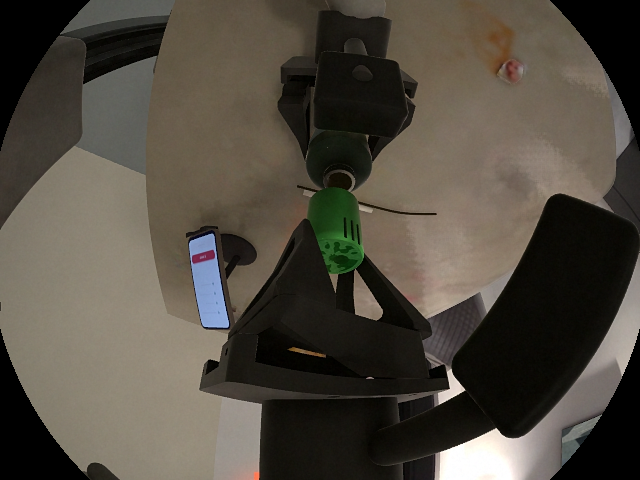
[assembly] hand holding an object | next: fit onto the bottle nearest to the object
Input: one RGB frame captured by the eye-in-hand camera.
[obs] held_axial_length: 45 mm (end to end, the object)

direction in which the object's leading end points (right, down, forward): [0.05, -0.76, 0.65]
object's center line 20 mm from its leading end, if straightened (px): [333, 227]
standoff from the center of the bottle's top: 27.6 mm
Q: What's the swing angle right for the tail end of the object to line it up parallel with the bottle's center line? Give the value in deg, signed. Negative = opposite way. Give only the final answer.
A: 0
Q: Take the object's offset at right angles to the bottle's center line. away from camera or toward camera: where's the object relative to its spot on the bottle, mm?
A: away from camera, 1.7 mm
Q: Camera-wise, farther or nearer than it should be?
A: Farther
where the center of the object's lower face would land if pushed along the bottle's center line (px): [333, 185]
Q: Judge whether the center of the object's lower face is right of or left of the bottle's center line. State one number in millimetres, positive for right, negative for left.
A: -4.5
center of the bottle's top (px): [339, 183]
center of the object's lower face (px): [333, 207]
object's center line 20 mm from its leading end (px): [333, 227]
